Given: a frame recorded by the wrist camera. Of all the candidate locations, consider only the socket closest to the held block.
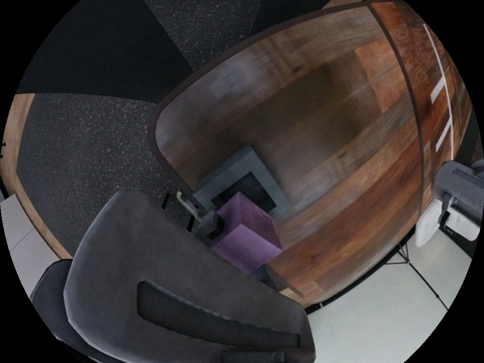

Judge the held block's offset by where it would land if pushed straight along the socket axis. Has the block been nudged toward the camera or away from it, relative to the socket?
Away from it
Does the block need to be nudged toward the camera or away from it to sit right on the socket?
Toward it
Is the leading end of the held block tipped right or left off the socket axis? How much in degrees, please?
right, 3 degrees
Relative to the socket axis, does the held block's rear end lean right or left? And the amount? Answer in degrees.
left, 3 degrees
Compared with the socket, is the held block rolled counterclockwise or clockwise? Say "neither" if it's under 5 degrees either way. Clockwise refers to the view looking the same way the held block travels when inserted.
counterclockwise
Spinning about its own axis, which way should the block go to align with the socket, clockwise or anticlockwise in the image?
It should go clockwise.
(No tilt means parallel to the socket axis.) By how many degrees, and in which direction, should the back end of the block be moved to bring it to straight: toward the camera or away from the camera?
3°, toward the camera
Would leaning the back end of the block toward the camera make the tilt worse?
No
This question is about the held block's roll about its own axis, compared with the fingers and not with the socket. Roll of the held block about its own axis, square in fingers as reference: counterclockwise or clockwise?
counterclockwise
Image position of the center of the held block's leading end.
(239, 219)
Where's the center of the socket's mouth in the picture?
(244, 203)
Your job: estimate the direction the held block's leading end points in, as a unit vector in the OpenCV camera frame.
[-0.05, -0.42, 0.91]
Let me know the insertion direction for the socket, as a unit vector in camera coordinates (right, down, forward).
[-0.10, -0.36, 0.93]
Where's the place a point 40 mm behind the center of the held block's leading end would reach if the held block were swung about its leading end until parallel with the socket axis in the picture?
(243, 245)
